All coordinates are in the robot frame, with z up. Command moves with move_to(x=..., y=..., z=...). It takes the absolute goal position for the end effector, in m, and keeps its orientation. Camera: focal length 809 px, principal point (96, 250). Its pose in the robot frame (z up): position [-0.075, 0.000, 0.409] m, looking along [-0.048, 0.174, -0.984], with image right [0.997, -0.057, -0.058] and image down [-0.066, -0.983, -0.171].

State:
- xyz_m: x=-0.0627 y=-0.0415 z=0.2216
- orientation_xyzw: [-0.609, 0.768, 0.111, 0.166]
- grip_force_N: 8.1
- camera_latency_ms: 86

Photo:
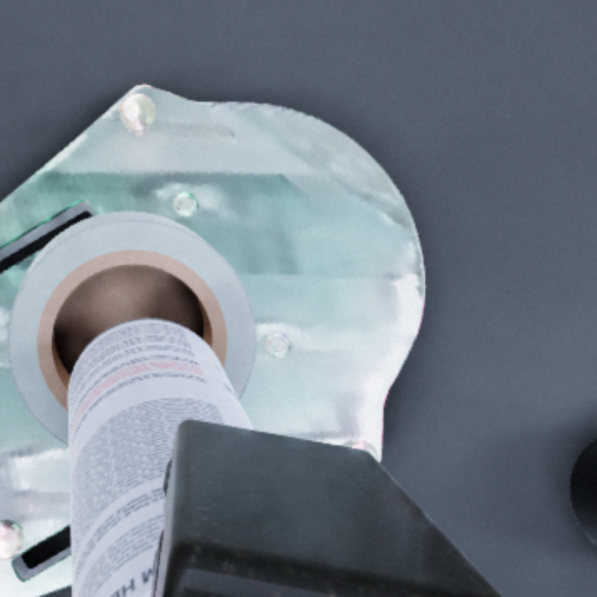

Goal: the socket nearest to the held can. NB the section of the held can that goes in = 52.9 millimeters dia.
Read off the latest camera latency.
86 ms

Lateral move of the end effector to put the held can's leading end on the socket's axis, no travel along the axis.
move_to(x=-0.0661, y=-0.0270, z=0.2266)
